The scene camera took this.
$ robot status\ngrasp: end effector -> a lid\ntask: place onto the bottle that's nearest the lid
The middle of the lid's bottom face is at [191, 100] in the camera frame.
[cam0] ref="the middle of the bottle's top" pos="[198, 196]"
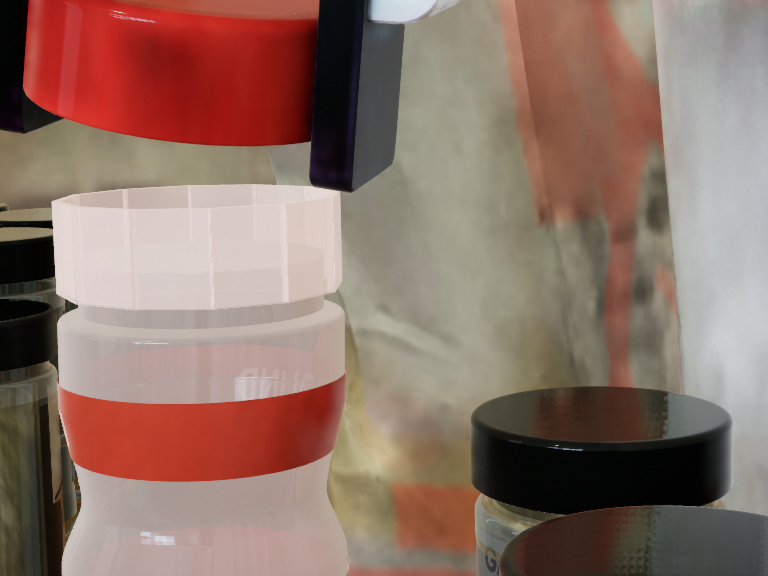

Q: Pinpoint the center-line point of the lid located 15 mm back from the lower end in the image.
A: [199, 10]
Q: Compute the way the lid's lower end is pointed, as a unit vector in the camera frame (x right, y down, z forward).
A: [-0.13, 0.93, 0.35]
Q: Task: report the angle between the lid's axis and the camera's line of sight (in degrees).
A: 76°
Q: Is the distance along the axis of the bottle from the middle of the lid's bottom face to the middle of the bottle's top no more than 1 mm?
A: no
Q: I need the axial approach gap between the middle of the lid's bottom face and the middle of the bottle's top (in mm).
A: 16.2 mm
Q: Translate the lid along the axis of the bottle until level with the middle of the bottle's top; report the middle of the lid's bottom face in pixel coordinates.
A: [195, 197]
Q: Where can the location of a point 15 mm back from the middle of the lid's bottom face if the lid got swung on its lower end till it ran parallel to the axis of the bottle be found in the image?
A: [187, 8]
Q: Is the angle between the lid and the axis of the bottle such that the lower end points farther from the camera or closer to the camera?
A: farther
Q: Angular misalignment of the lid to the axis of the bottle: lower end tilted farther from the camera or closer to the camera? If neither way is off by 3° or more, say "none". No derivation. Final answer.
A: farther
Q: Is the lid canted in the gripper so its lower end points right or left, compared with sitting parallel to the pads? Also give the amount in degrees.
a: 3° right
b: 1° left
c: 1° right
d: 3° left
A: d
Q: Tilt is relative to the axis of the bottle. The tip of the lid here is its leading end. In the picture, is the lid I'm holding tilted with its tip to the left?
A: Yes
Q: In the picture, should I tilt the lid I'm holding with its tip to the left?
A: No
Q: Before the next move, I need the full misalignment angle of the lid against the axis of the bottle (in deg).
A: 15°
